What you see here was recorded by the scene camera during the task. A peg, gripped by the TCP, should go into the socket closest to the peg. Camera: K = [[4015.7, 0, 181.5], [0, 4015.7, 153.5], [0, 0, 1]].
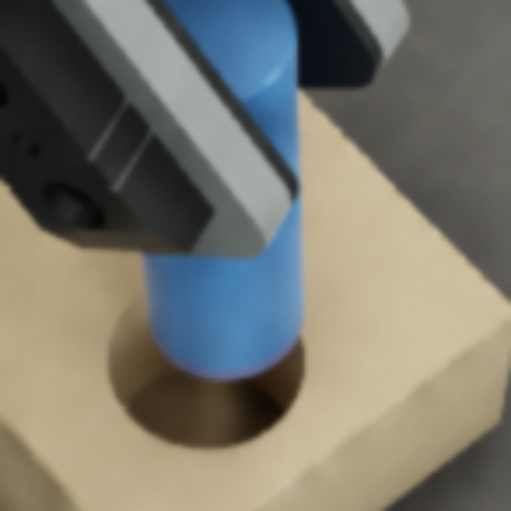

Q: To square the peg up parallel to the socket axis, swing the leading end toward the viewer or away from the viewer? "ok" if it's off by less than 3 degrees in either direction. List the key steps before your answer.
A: If it were straight, the peg would be seen about 29° from end-on
It's seen about 31° from end-on
Its top leans 31 - 29 = 2° away from the viewer, so its leading end points toward the viewer
Answer: ok
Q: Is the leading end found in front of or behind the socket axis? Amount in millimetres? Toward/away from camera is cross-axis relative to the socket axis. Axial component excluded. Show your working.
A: Leading end at (226, 314), socket at (206, 360)
Gap along the axis ≈ 2.7 mm
Pushed straight in, it lands at (225, 327)
Its miss has a component of 33.4 px away from the viewer
Scale that way ≈ 8.66 px/mm
Offset = 33.4 / 8.66 = 3.9 mm
Answer: Behind, 3.9 mm
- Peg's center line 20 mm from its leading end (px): (219, 208)
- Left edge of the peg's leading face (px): (147, 313)
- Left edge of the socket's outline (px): (106, 355)
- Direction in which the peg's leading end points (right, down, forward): [0.04, 0.55, 0.83]
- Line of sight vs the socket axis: 28 degrees
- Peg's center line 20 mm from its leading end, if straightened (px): (231, 215)
